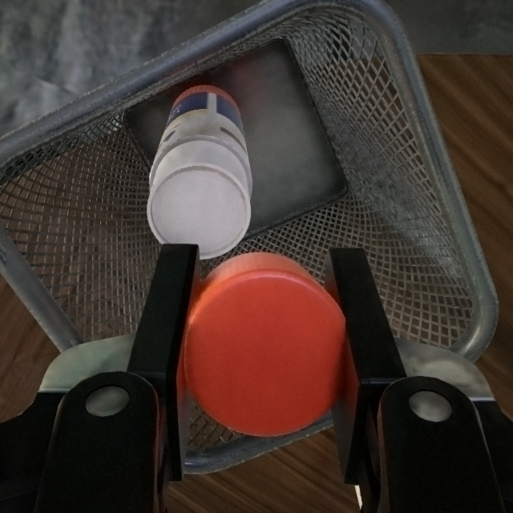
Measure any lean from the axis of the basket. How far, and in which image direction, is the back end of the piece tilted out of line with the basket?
2° to the right
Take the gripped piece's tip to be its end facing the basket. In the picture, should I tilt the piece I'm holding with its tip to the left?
No
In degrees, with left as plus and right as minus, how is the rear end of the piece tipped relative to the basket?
-2°
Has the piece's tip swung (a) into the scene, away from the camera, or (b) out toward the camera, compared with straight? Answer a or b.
a
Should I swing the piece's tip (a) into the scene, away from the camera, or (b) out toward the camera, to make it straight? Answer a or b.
b
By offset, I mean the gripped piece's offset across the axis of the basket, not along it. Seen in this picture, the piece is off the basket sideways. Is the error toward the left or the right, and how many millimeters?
Toward the right, 1 mm
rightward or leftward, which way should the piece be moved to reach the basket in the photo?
leftward
